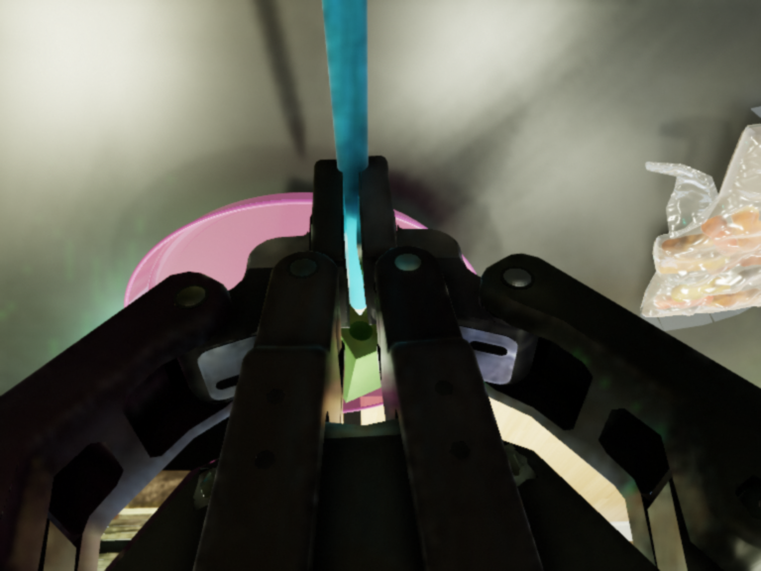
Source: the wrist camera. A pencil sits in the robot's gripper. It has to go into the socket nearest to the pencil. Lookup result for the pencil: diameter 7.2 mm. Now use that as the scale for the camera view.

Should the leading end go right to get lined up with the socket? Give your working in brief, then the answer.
Leading end at (359, 314), socket at (360, 330)
Gap along the axis ≈ 15.2 mm
Pushed straight in, it lands at (355, 335)
Its miss has a component of 4.4 px left
Scale that way ≈ 2.35 px/mm
Offset = 4.4 / 2.35 = 1.9 mm
Answer: yes
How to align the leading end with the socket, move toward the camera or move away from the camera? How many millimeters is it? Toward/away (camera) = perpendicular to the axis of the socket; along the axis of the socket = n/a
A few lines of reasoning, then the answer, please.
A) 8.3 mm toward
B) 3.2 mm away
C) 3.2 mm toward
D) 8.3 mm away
Leading end at (359, 314), socket at (360, 330)
Gap along the axis ≈ 15.2 mm
Pushed straight in, it lands at (355, 335)
Its miss has a component of 6.1 px toward the camera
Scale that way ≈ 1.91 px/mm
Offset = 6.1 / 1.91 = 3.2 mm
Answer: B
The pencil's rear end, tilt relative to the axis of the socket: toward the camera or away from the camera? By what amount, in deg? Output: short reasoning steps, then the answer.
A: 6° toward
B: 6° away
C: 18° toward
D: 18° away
If it were straight, the pencil would be seen about 38° from end-on
It's seen about 20° from end-on
Its rear end leans 38 - 20 = 18° toward the camera, so its leading end points away from the camera
Answer: C
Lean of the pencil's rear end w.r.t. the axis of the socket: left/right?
left
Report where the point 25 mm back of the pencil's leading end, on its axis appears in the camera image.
(358, 290)
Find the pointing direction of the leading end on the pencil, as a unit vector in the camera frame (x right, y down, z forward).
[-0.02, 0.39, 0.92]
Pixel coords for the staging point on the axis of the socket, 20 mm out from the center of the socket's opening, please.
(367, 301)
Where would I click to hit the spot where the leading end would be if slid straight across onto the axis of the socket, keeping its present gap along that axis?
(365, 308)
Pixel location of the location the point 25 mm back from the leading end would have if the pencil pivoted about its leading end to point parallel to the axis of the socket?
(368, 272)
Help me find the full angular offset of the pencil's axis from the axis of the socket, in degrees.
19°
